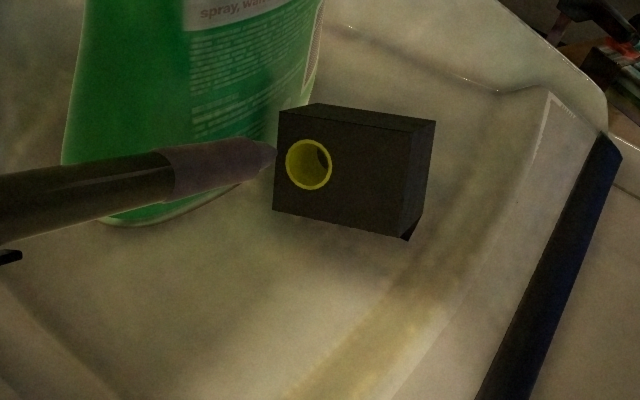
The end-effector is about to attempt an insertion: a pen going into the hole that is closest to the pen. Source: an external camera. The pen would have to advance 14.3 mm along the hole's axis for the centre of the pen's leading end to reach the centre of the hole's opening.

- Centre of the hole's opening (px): [308, 164]
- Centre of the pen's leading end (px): [273, 152]
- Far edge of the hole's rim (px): [290, 171]

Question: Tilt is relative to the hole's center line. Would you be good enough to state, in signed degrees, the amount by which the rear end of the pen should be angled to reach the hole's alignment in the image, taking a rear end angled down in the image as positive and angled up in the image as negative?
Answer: +4°

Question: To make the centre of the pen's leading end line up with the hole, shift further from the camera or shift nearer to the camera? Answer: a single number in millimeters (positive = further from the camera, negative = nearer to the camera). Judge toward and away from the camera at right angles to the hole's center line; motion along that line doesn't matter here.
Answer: -1

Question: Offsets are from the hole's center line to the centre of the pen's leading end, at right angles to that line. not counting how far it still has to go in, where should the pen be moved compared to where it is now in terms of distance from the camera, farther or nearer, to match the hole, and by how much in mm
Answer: nearer, 1 mm
